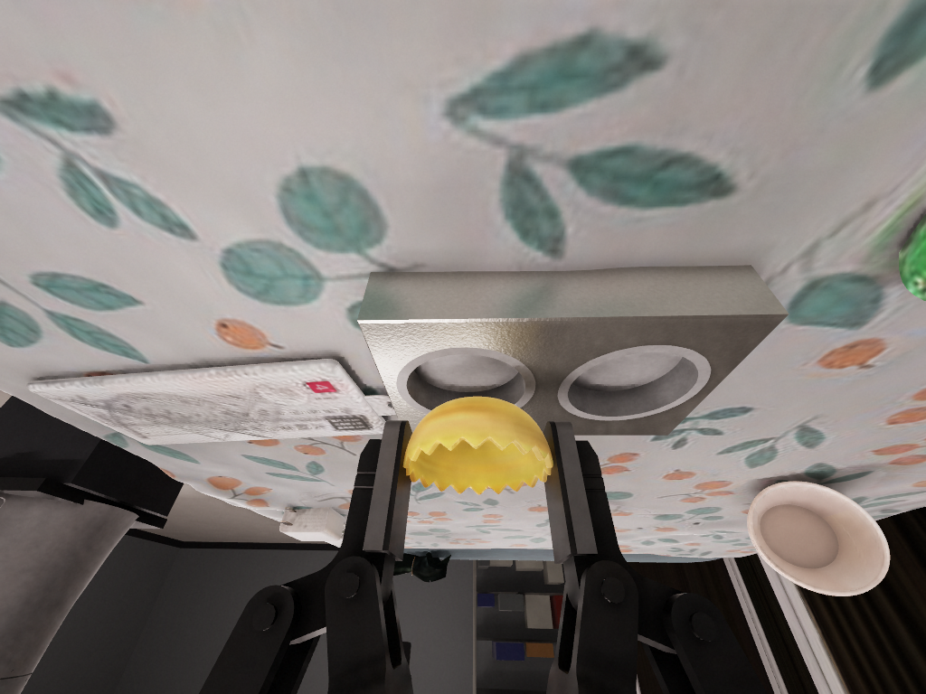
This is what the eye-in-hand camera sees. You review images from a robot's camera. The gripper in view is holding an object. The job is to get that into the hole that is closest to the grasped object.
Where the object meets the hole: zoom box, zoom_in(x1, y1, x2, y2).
zoom_in(330, 210, 620, 500)
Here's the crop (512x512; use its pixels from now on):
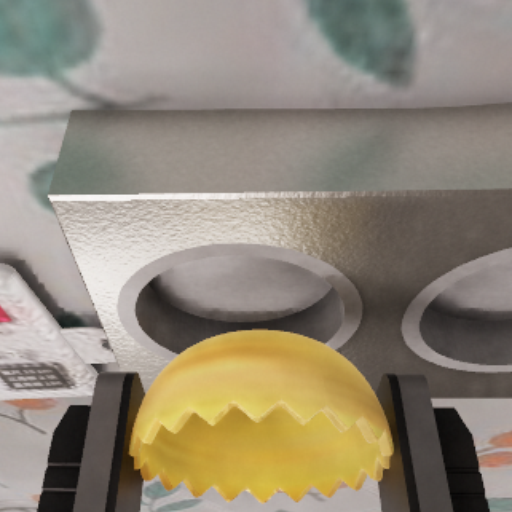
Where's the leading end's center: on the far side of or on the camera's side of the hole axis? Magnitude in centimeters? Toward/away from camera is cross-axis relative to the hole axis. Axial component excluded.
0.9 cm to the camera's side
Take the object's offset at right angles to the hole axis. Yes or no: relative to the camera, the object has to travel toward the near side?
No
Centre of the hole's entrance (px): (239, 317)
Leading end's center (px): (259, 359)
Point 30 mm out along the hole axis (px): (237, 449)
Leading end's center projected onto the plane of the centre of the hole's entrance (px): (259, 296)
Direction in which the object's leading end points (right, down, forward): [0.02, -0.79, 0.61]
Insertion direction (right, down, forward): [0.02, -0.79, 0.62]
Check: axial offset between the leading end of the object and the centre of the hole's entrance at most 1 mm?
No
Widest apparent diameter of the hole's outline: 209 px
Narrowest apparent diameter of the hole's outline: 110 px
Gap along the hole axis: 1.5 cm
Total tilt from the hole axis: 1°
